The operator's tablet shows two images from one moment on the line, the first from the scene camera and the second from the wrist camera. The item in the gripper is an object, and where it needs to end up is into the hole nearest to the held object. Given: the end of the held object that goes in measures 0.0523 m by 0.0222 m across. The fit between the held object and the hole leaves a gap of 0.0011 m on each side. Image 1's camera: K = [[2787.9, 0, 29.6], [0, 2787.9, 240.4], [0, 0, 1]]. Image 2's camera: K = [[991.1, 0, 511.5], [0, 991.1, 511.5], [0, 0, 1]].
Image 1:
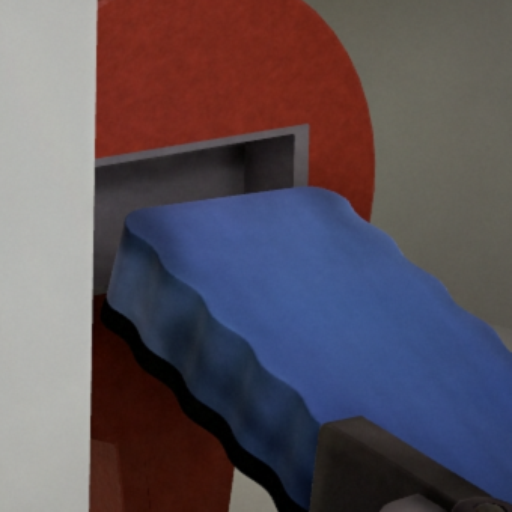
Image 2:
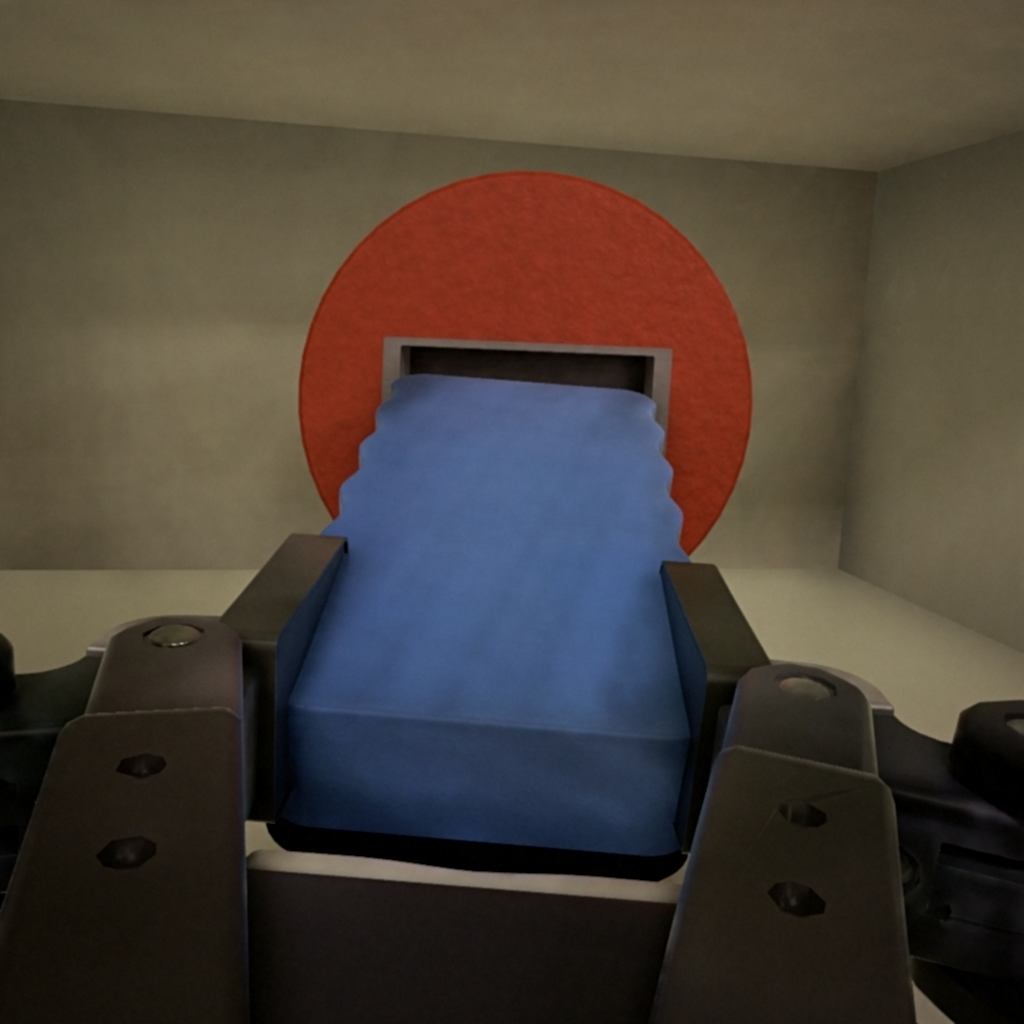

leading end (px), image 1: (206, 243)
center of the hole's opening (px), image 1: (183, 211)
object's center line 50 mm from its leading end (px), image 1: (352, 385)
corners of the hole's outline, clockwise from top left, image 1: (68, 171), (294, 133), (291, 249), (68, 292)
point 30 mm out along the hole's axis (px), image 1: (273, 248)
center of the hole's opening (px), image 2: (524, 408)
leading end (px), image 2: (519, 430)
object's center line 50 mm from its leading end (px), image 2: (505, 550)
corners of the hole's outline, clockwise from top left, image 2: (399, 344), (654, 355), (647, 470), (396, 458)
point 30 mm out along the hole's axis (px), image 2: (522, 418)
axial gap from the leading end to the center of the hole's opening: 9.0 mm
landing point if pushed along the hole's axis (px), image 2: (519, 427)
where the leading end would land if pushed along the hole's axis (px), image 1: (180, 232)

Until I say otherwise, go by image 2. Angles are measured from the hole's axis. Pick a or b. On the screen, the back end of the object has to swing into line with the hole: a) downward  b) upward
b

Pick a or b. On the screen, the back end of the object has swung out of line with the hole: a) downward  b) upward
a

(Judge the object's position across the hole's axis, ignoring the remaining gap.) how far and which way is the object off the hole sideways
0.9 mm left

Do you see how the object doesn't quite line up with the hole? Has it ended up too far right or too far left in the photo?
It's ended up too far left.

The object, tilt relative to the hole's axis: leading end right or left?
right

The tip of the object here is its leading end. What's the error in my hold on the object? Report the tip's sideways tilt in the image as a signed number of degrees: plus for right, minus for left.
1.5°

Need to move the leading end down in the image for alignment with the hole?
no

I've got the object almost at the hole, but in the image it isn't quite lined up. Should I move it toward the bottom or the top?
top

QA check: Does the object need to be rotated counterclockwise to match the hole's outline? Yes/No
Yes

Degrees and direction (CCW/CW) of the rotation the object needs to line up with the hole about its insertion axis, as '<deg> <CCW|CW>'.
1.9 CCW

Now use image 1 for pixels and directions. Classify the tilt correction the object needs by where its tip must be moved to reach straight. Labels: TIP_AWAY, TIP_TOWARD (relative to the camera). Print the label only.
TIP_AWAY

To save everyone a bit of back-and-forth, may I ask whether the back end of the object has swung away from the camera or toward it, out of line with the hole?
Away
